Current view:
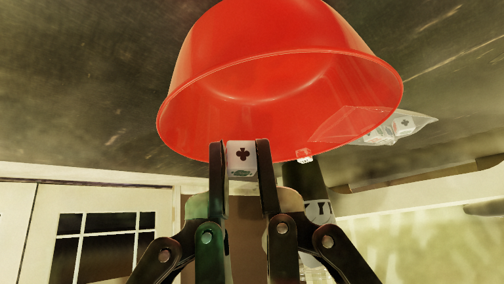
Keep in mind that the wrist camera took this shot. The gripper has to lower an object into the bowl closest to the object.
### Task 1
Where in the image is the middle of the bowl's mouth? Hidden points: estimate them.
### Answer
(276, 130)
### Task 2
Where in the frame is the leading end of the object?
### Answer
(239, 145)
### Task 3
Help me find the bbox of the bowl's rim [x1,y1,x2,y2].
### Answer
[159, 51, 399, 164]
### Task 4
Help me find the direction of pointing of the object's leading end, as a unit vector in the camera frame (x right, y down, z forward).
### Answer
[-0.08, -0.92, 0.38]
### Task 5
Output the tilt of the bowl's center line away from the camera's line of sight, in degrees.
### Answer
67 deg
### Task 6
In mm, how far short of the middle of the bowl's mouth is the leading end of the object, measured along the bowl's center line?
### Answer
2.3 mm
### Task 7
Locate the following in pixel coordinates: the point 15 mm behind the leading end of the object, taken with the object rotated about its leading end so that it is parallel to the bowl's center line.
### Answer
(242, 171)
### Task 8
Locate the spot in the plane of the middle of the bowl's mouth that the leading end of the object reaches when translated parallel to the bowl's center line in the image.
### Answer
(239, 141)
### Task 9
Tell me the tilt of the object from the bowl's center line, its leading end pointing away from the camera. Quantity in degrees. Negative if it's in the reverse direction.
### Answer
2
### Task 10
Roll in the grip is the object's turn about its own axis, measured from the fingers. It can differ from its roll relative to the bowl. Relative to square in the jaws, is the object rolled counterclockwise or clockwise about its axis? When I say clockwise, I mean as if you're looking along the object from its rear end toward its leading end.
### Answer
clockwise
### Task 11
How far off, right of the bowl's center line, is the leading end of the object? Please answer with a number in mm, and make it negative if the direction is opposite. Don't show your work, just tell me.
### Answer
-20.6
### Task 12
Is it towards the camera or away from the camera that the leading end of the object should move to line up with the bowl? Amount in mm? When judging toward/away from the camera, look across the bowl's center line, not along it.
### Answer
towards, 8.5 mm
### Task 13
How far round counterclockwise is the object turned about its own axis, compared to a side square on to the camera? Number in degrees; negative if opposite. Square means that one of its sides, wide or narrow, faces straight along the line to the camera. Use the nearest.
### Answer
-9
